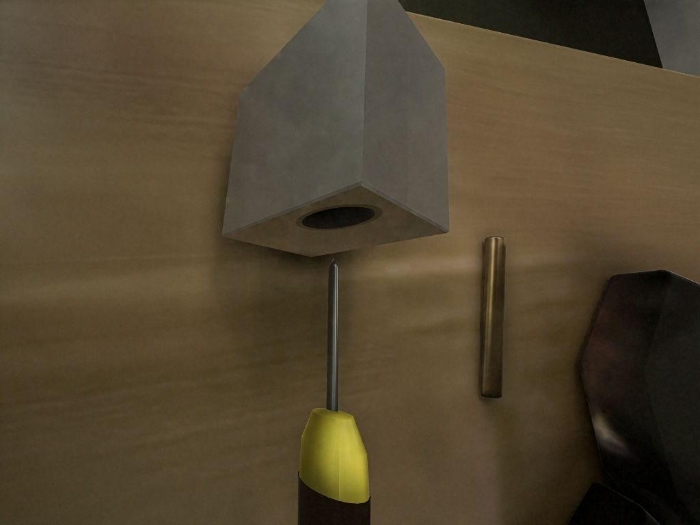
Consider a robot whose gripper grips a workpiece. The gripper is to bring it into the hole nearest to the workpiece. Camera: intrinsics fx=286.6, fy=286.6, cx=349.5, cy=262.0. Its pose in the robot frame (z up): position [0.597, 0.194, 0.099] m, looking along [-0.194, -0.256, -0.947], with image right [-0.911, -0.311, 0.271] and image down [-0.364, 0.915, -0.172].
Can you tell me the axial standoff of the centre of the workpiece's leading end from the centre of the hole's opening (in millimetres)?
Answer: 8.8 mm
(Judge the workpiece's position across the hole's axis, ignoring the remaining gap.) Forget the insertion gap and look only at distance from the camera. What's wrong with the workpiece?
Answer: Too close to the camera.
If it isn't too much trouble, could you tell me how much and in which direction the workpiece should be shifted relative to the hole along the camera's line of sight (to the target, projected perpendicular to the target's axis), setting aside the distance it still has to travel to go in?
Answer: 2.3 mm away from the camera
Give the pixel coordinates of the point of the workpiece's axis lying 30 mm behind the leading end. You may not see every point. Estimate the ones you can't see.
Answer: [331, 430]
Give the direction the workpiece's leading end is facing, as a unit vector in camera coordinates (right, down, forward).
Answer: [-0.01, -0.94, 0.35]
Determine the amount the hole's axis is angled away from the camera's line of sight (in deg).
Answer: 71 degrees
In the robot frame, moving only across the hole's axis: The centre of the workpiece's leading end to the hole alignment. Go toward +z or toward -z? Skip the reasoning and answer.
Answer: -z
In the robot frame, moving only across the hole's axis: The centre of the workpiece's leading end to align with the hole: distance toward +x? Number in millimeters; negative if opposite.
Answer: -0.7
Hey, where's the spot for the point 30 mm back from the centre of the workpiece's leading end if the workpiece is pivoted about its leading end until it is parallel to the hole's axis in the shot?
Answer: [325, 422]
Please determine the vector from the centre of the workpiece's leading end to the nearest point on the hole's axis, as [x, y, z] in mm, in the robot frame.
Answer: [-0.7, -0.2, -2.2]
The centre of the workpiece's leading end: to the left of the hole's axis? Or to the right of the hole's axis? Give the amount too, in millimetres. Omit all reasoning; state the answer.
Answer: left, 0.2 mm
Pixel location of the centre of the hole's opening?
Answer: [336, 219]
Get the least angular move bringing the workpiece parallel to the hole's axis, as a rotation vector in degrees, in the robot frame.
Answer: [-10, -3, 0]
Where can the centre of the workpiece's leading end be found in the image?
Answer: [333, 257]
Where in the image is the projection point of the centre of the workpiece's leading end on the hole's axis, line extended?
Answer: [334, 259]
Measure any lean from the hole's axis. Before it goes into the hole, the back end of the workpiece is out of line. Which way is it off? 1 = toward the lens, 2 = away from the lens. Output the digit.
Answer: 1
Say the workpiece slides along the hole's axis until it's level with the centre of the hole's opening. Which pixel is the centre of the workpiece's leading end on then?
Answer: [335, 215]
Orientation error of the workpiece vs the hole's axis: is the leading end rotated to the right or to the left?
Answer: left
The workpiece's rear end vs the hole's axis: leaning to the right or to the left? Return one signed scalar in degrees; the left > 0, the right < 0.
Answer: -2
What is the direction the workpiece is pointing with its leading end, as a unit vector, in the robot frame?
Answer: [0.28, -0.94, -0.17]
